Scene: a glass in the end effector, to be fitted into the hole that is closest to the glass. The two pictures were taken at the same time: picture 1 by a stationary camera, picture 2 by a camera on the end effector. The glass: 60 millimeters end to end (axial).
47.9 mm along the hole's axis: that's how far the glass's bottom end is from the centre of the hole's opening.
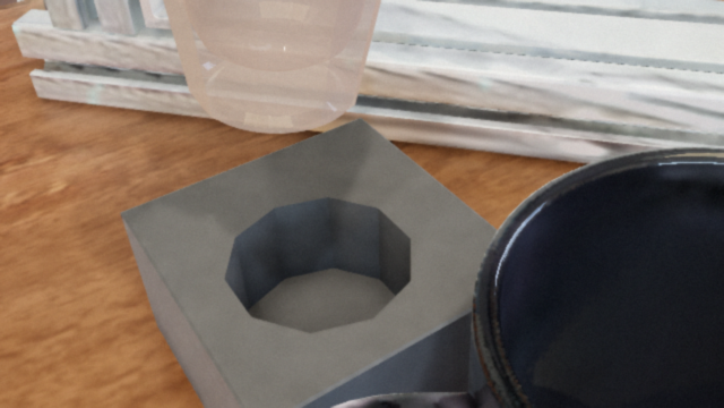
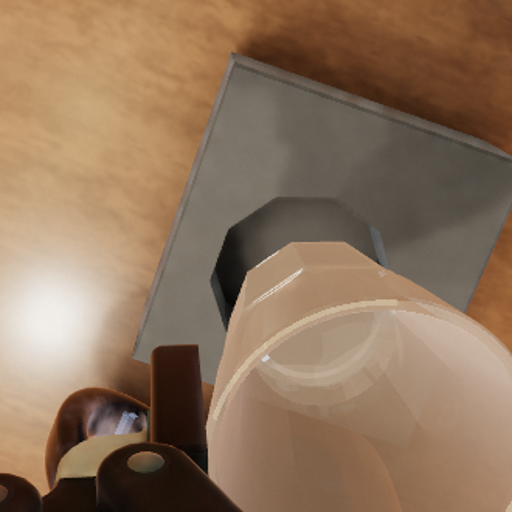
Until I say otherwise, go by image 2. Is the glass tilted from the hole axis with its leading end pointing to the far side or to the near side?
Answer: Near side
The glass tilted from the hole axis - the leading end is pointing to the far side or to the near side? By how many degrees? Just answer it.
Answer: 5.0 degrees to the near side
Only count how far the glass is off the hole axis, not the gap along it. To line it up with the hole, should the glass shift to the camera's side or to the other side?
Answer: the other side
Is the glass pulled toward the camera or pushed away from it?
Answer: pulled
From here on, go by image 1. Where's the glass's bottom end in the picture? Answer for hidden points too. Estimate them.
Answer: [276, 89]
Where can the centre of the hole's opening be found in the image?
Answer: [319, 258]
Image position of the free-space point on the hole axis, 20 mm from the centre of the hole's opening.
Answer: [313, 197]
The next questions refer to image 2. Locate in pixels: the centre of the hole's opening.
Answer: [301, 283]
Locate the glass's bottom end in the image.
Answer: [313, 316]
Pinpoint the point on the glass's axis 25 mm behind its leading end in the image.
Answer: [333, 365]
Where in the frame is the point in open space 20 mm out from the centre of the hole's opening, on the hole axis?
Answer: [308, 305]
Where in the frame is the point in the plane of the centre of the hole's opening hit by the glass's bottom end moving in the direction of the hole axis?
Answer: [296, 259]
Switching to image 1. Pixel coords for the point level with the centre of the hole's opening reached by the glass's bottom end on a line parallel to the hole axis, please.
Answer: [296, 251]
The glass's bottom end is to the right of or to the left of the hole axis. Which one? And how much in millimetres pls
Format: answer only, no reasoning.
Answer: 6 mm left
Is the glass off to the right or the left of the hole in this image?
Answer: The left
